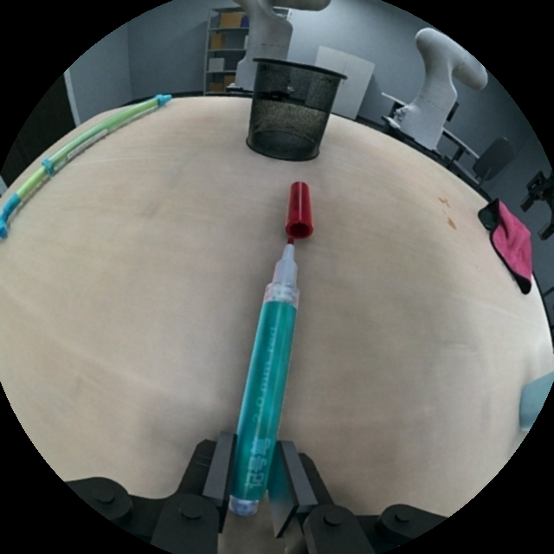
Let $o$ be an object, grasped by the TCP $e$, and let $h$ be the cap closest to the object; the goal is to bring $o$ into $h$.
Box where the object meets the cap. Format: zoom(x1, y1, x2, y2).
zoom(240, 190, 340, 290)
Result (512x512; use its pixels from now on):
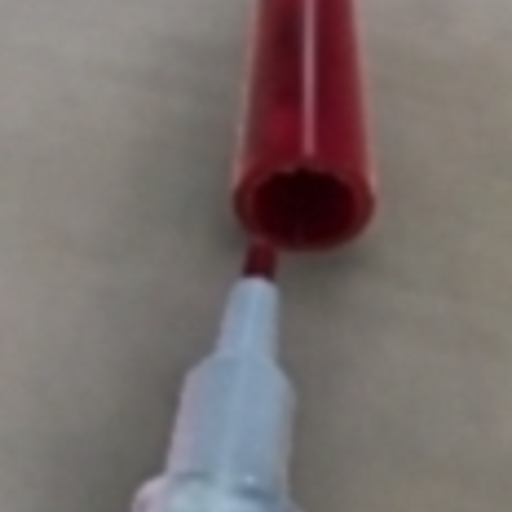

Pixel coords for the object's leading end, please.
(263, 245)

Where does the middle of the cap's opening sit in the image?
(303, 207)

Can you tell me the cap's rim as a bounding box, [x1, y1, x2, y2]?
[250, 169, 356, 242]

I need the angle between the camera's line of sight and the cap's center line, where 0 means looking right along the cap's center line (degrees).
46

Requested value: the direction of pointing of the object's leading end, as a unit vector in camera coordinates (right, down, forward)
[0.16, -0.84, 0.52]

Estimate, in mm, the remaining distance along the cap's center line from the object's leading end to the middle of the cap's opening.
7 mm

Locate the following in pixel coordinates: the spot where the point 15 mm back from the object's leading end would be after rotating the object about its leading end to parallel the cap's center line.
(258, 354)

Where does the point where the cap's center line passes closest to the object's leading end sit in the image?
(302, 251)

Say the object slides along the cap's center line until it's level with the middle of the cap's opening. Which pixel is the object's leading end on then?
(265, 202)

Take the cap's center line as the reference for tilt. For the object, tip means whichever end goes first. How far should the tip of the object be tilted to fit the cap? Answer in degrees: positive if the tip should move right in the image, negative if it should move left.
-5°

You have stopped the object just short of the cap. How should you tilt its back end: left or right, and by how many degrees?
Right, 5°

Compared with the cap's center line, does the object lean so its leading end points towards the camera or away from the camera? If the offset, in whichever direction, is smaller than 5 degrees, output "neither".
neither

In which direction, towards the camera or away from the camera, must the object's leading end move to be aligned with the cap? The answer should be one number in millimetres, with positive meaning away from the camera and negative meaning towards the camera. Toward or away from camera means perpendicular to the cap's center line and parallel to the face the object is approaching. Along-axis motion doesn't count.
+1

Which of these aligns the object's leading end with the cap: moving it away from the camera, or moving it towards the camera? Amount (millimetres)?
1 mm away
